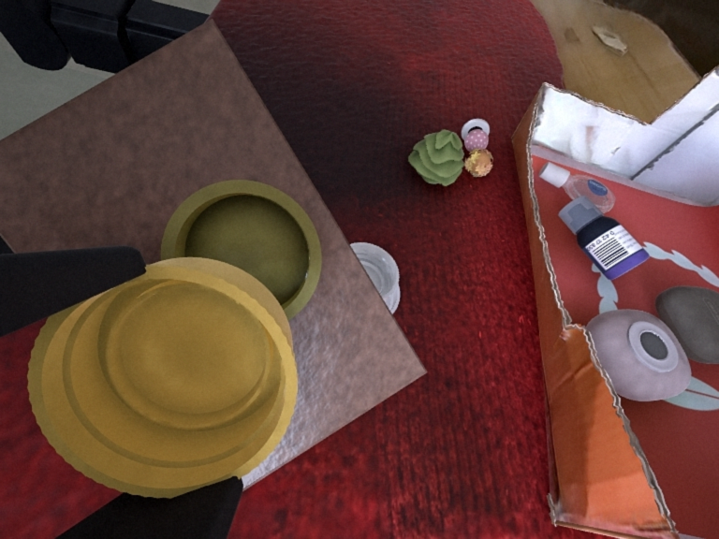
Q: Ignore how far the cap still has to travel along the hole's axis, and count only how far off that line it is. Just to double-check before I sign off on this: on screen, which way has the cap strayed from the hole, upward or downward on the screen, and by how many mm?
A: Downward, 10.2 mm

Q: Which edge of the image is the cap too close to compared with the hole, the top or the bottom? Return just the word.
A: bottom

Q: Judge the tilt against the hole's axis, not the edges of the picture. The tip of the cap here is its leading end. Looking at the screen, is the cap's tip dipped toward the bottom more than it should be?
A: No

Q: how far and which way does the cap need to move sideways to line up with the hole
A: 1.9 mm right

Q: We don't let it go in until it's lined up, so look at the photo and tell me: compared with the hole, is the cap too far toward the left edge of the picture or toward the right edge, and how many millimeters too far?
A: Toward the left edge, 1.9 mm
